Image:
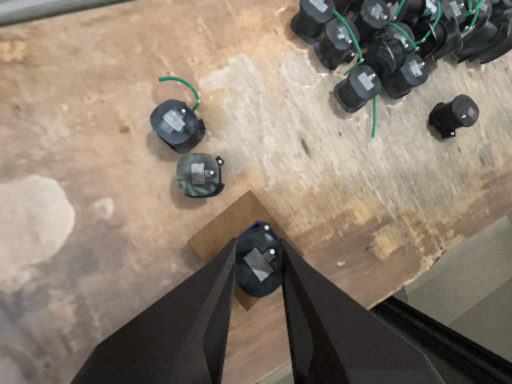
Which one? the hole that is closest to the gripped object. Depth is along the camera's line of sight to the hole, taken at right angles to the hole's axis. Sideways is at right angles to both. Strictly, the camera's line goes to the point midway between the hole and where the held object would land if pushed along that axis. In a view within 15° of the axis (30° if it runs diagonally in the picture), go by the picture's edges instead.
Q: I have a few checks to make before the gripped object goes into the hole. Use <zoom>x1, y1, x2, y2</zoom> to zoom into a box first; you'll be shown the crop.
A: <zoom>170, 160, 310, 300</zoom>
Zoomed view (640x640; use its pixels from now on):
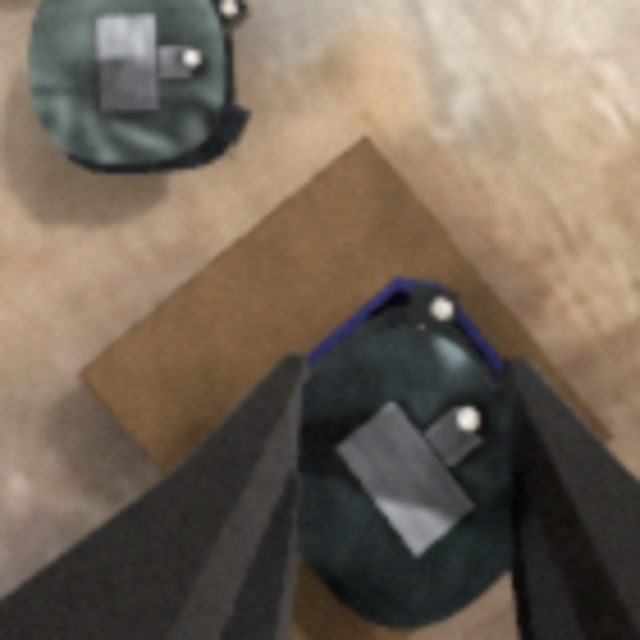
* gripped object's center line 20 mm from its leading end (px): (414, 465)

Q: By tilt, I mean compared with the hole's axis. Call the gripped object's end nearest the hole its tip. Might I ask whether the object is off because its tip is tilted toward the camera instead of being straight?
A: No
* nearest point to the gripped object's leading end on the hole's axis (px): (414, 453)
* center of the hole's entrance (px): (401, 429)
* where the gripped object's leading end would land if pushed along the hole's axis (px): (400, 412)
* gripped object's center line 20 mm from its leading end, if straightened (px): (441, 479)
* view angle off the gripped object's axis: 10.8 degrees
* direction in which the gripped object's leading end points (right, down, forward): [0.02, 0.17, 0.99]
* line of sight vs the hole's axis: 18.3 degrees

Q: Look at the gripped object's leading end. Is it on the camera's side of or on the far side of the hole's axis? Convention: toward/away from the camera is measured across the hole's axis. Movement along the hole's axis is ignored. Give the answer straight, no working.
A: camera's side

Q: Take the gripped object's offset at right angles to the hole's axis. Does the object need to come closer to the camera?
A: No.

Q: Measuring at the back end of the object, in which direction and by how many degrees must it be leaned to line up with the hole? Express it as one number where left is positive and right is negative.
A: -5.8°

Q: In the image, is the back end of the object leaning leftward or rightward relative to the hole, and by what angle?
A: Leftward, 5.8°
